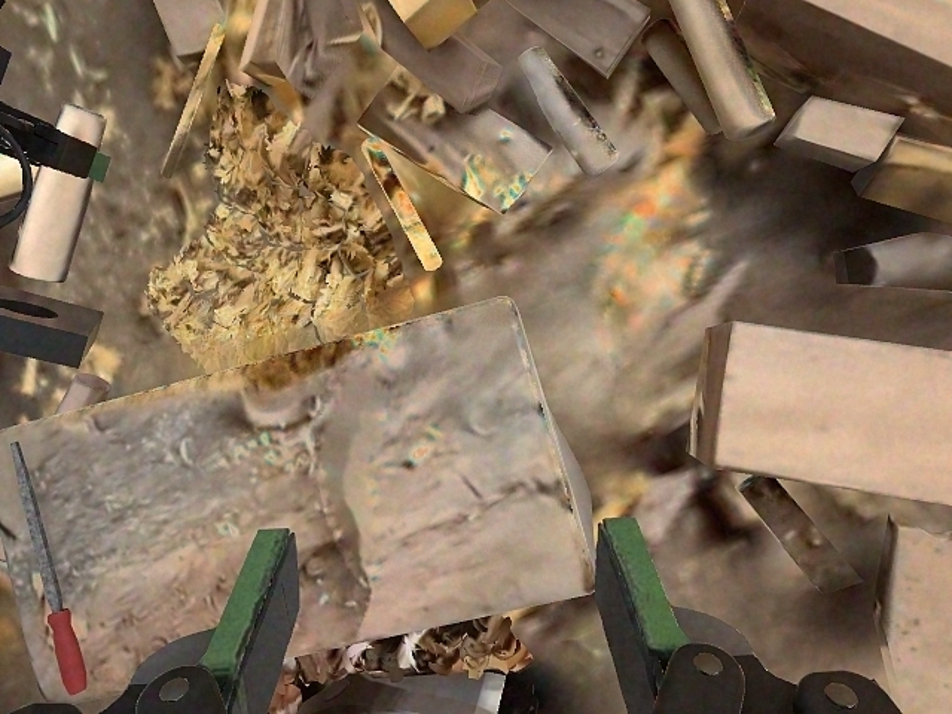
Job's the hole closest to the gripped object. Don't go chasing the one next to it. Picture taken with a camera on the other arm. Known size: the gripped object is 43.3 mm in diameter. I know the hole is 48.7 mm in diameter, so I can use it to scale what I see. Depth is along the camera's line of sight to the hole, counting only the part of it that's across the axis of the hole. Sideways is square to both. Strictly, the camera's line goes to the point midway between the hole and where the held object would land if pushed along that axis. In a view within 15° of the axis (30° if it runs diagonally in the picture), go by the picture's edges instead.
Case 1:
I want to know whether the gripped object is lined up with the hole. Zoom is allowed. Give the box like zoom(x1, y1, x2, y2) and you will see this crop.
zoom(0, 100, 300, 400)
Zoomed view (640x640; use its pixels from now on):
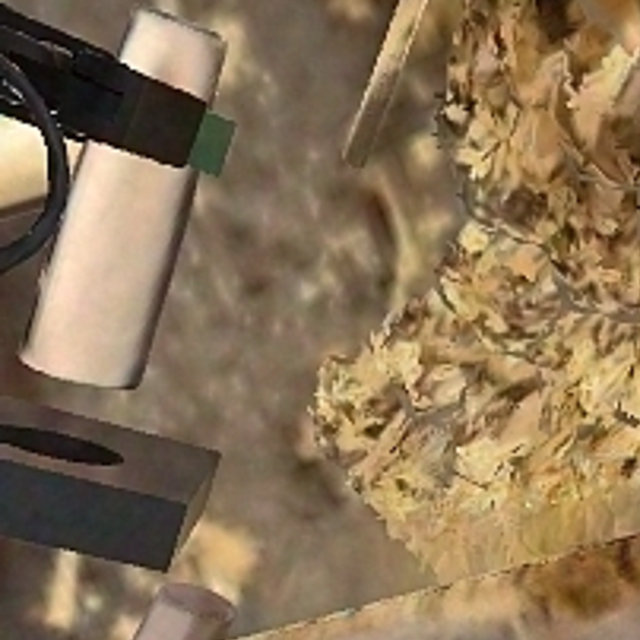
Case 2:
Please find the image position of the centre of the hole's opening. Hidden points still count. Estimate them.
(56, 445)
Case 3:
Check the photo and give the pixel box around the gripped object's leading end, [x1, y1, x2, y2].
[16, 352, 140, 391]
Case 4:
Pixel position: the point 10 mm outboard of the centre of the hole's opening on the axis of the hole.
(63, 422)
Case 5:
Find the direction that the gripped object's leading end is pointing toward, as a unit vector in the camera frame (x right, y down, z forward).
[-0.37, 0.92, 0.13]
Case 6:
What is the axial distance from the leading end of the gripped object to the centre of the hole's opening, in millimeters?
32.5
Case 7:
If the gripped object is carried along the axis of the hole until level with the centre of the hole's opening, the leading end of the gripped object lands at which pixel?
(58, 445)
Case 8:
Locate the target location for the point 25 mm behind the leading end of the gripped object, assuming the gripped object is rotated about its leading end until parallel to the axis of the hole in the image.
(96, 314)
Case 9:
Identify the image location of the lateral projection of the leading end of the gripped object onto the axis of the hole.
(78, 371)
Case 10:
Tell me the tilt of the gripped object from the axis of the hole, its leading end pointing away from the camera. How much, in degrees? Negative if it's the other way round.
3
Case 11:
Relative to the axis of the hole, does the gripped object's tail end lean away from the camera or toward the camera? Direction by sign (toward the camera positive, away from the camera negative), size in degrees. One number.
3
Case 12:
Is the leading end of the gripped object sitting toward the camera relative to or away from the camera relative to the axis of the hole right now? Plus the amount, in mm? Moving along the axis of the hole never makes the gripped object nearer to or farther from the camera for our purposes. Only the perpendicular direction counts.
Can't tell exactly from this view: somewhere between 15.0 mm toward and 10.0 mm away. A closer look or another angle would help.
